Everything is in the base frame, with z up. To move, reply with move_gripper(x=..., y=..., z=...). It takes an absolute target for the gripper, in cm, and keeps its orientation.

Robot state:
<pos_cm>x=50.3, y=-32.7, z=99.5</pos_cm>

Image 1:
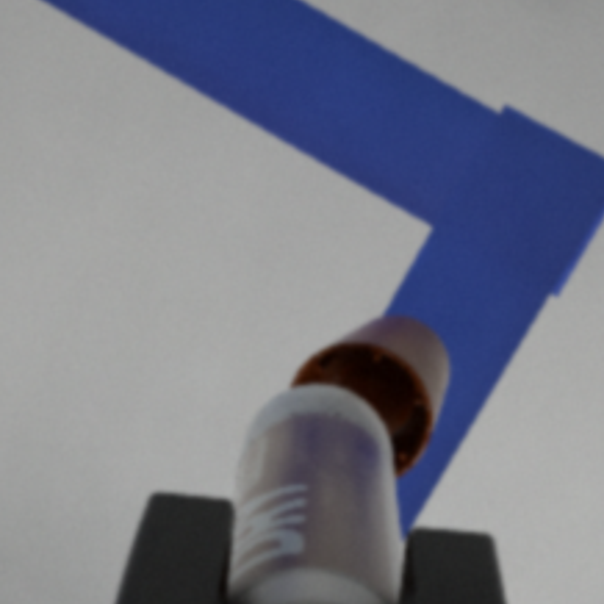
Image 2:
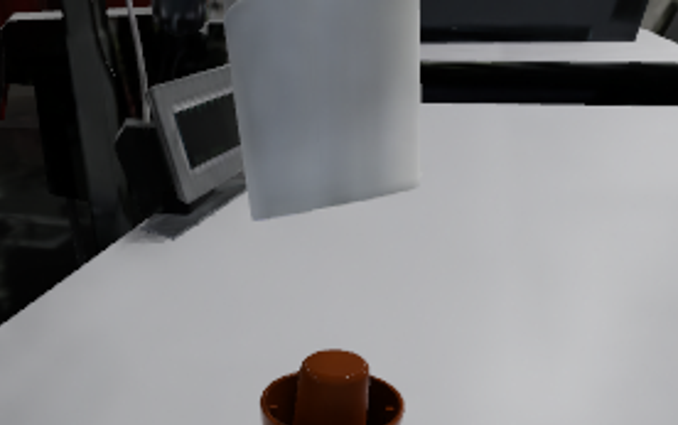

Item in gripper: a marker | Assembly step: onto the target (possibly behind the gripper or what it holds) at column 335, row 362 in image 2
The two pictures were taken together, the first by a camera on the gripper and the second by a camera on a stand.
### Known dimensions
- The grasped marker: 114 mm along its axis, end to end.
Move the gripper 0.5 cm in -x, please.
move_gripper(x=49.8, y=-32.7, z=99.5)
